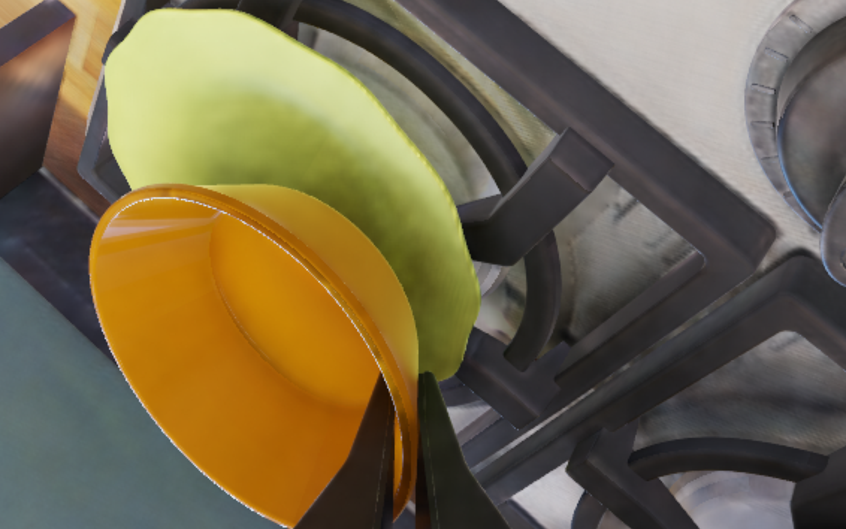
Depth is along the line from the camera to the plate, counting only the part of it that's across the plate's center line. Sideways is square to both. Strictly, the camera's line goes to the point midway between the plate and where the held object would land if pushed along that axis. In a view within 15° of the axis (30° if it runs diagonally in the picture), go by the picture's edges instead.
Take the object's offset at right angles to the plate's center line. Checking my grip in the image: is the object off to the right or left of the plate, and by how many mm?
Right, 18 mm
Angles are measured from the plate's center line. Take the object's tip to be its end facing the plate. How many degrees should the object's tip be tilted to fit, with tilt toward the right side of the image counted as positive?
-2.7°
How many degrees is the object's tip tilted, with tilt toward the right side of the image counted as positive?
2.7°
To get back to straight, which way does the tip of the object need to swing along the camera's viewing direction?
Toward the camera
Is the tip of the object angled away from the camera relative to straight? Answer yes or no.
yes
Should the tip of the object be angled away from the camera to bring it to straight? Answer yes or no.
no
